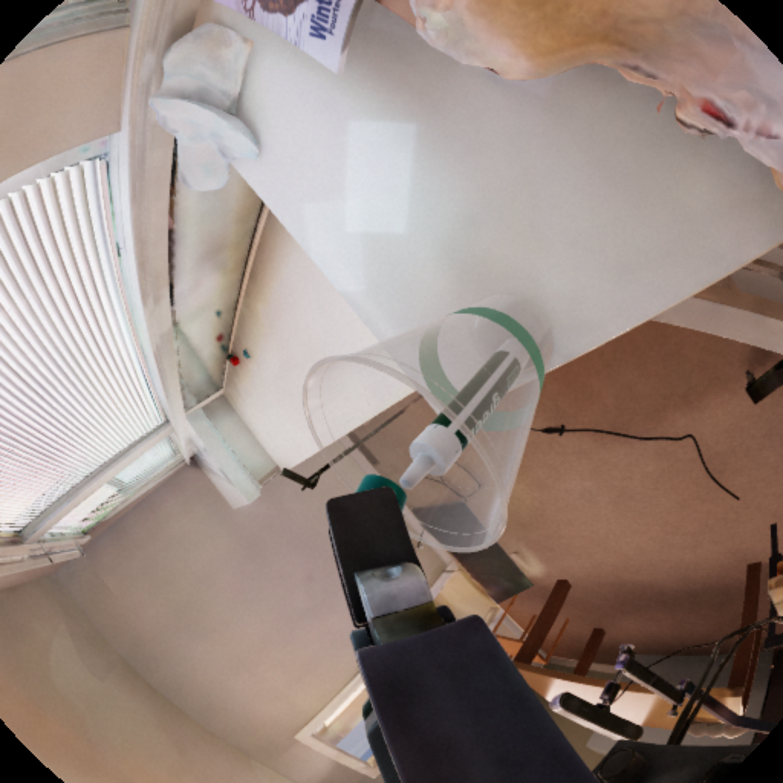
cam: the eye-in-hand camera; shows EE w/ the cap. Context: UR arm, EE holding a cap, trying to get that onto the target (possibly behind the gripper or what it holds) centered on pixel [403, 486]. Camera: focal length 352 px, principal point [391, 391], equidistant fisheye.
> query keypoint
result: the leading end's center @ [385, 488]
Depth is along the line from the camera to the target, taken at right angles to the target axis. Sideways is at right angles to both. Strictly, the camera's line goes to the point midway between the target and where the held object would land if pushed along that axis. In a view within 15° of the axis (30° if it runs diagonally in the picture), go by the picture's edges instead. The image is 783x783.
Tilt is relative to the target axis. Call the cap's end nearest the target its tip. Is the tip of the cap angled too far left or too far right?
Too far left
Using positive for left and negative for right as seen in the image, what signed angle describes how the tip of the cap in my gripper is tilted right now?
17.7°
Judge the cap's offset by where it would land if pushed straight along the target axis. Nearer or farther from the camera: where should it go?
farther
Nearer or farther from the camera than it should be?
nearer
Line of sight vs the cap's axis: 65.4°
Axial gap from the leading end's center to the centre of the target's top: 7.5 mm
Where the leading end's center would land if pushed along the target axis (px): [398, 474]
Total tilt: 17.8°
